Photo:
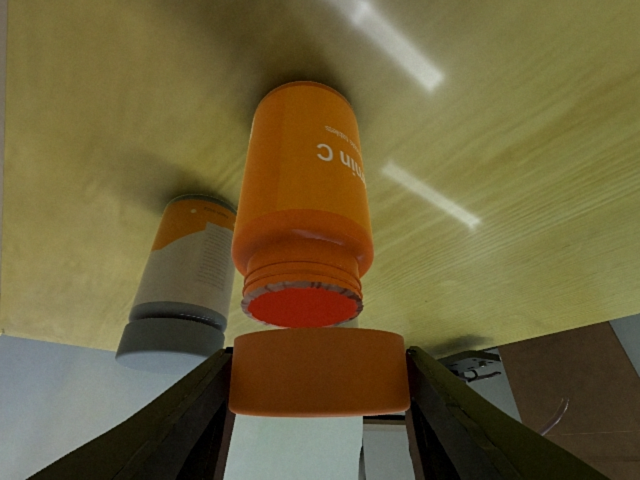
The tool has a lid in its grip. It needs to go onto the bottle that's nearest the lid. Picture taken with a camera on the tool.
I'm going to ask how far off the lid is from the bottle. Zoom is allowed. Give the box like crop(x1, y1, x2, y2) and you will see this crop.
crop(170, 80, 490, 400)
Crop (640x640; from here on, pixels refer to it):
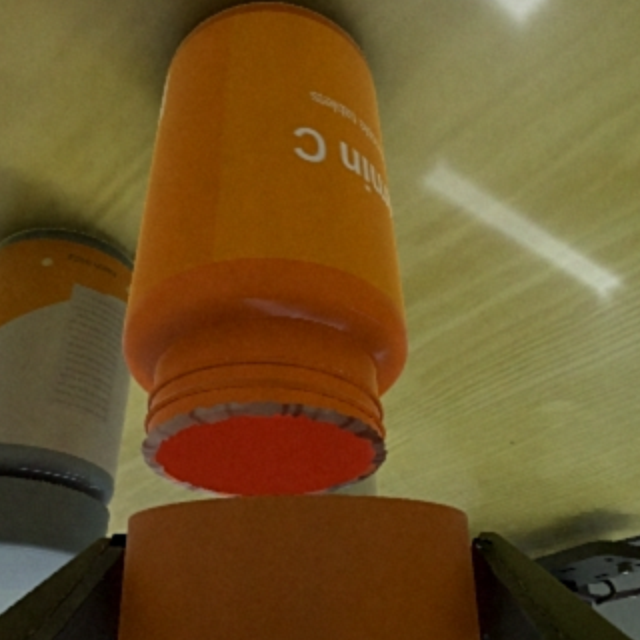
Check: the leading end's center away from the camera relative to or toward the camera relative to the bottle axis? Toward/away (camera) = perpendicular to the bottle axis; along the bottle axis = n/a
toward
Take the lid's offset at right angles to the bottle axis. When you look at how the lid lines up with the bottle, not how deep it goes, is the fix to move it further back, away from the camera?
Yes
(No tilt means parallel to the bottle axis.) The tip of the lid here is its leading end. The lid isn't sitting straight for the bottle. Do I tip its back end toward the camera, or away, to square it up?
Toward
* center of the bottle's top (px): (265, 461)
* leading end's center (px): (298, 520)
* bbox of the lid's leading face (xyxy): [129, 493, 466, 537]
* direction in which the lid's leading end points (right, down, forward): [-0.01, -0.91, 0.42]
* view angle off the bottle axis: 68.4°
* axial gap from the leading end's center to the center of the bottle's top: 10.7 mm
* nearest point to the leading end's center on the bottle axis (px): (264, 527)
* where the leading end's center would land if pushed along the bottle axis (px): (297, 454)
